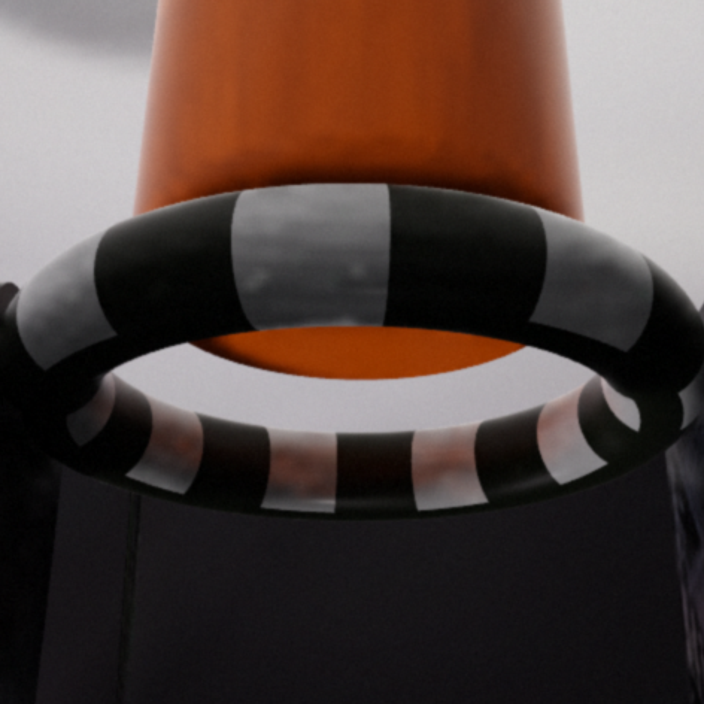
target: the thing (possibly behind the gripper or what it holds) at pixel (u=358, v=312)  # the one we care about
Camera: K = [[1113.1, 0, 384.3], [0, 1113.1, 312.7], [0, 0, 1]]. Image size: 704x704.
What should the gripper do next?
Move the held part 2.1 mm toward the camera. Then slide it straight on.

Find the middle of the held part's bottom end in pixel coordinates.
(355, 341)

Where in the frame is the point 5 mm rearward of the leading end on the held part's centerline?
(355, 393)

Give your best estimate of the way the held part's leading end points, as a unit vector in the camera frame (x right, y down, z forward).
[-0.01, -0.91, 0.42]

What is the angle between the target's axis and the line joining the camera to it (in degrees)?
65

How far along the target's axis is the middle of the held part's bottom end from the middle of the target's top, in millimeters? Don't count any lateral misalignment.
1.9 mm

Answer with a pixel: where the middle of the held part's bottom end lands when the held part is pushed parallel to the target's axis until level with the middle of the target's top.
(355, 322)

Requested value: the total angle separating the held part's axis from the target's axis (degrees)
0
